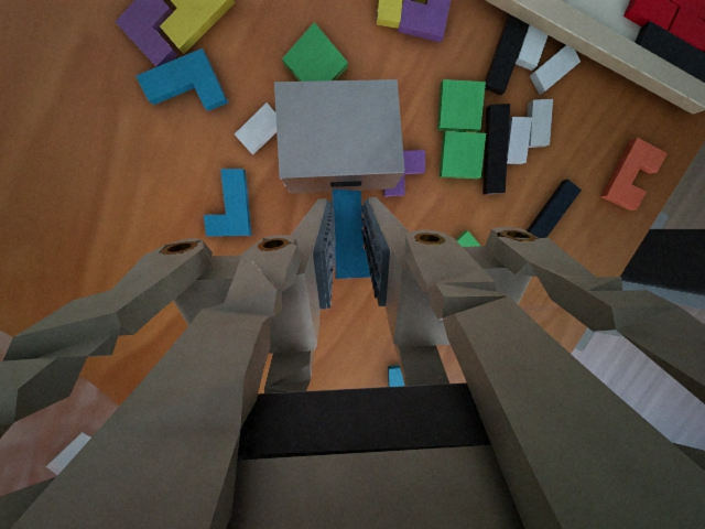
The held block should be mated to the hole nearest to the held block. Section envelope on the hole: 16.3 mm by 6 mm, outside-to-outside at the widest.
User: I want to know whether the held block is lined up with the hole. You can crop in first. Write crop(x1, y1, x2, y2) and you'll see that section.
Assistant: crop(270, 140, 410, 280)
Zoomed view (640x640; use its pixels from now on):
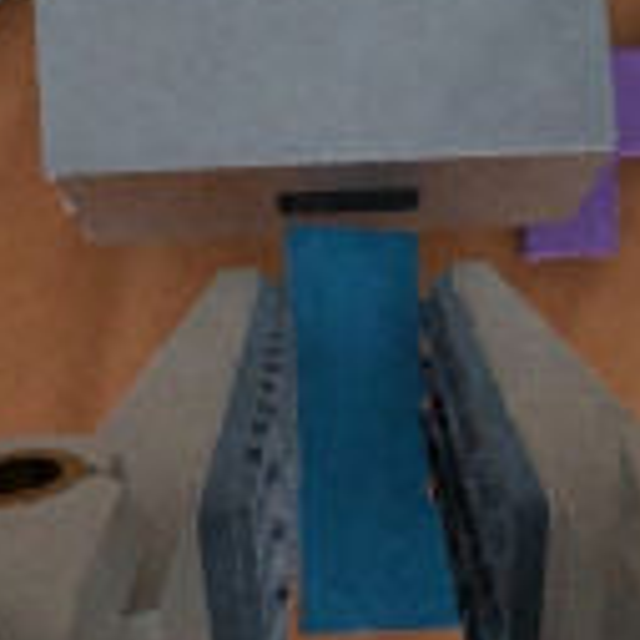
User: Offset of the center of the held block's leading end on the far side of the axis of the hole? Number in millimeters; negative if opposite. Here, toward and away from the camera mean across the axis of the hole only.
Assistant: 0
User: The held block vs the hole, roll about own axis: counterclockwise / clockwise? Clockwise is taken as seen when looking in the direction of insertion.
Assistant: clockwise
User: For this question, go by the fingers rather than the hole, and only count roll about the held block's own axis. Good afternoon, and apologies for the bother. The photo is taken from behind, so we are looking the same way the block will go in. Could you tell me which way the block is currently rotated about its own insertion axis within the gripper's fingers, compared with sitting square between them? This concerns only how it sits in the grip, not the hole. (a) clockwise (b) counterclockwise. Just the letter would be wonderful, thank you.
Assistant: a
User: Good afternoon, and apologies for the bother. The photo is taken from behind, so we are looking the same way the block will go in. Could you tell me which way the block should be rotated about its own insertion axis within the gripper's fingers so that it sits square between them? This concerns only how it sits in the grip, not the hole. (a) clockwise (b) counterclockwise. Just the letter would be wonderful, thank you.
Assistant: b
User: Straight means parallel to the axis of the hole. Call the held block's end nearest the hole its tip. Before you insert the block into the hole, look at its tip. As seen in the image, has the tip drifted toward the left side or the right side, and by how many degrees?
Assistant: The right side, 2 degrees
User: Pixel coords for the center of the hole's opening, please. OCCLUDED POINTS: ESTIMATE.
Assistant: [349, 201]
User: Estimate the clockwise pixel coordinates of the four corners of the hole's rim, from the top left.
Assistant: [276, 193], [423, 186], [418, 209], [279, 216]
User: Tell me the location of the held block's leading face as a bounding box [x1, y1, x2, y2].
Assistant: [281, 221, 418, 247]
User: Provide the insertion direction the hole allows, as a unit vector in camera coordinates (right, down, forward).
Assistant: [-0.07, -1.00, 0.04]
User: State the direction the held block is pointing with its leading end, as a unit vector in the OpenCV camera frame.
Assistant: [-0.04, -1.00, 0.05]
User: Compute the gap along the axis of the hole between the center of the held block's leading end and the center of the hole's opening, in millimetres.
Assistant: 4 mm
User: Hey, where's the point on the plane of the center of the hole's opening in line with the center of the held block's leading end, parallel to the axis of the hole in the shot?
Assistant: [347, 201]
